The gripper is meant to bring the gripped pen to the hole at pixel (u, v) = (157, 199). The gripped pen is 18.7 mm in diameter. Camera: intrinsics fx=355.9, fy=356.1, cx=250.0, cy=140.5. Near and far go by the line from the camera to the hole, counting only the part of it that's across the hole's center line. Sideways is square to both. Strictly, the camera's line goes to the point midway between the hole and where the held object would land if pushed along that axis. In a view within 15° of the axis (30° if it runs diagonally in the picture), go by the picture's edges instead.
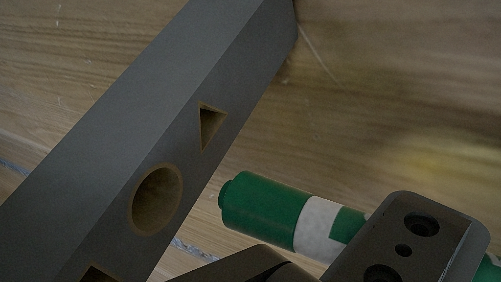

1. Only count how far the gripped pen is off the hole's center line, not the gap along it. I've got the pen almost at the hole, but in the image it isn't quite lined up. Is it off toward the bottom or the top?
top
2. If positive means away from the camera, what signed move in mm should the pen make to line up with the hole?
-9 mm
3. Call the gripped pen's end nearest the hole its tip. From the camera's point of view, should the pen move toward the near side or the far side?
Toward the near side.
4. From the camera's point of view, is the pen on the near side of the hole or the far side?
The far side.
